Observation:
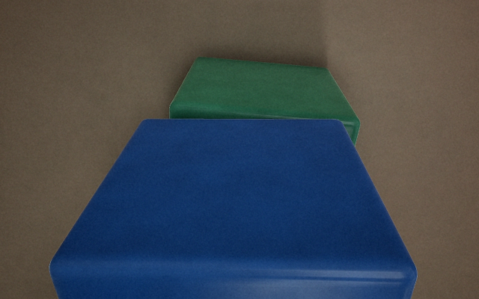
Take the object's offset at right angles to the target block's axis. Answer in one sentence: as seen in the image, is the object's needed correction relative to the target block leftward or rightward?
Its needed correction is rightward.

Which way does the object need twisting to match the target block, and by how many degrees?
Clockwise, 5.1°

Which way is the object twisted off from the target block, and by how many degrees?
Counterclockwise, 5.1°

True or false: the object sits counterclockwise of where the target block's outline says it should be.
True.
